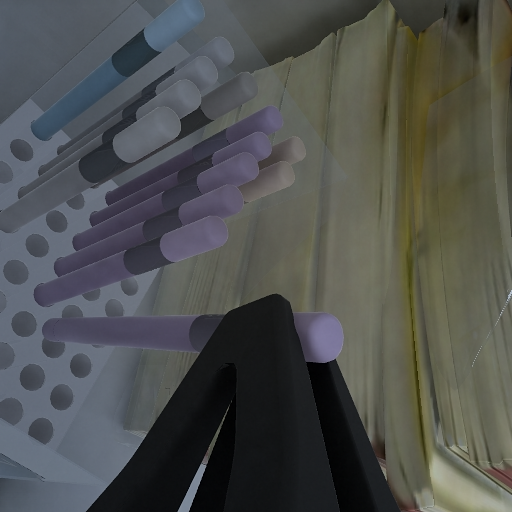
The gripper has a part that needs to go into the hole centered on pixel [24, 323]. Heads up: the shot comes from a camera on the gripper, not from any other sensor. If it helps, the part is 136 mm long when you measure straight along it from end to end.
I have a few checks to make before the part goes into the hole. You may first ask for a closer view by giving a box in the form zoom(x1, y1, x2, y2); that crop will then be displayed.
zoom(0, 250, 130, 380)
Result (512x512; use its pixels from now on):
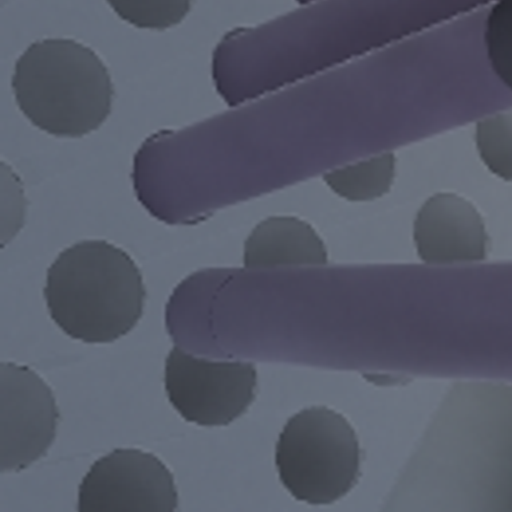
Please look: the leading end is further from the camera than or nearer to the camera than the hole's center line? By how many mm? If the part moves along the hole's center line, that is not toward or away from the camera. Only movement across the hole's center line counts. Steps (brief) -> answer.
Leading end at [206, 313], hole at [97, 291]
Gap along the axis ≈ 3.3 mm
Pushed straight in, it lands at [189, 318]
Its miss has a component of 79.7 px further from the camera
Scale that way ≈ 10.44 px/mm
Offset = 79.7 / 10.44 = 7.6 mm
Answer: further, 7.6 mm
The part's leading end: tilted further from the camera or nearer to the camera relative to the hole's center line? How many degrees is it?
further, 10 degrees
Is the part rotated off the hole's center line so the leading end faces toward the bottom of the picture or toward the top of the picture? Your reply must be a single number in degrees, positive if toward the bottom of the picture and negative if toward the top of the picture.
-6
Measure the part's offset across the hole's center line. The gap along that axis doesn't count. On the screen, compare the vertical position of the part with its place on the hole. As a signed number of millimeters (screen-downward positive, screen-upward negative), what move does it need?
-4.9 mm
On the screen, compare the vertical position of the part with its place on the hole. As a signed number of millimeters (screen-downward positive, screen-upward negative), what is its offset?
+4.9 mm
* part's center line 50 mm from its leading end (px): [439, 320]
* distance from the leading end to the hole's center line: 9.1 mm
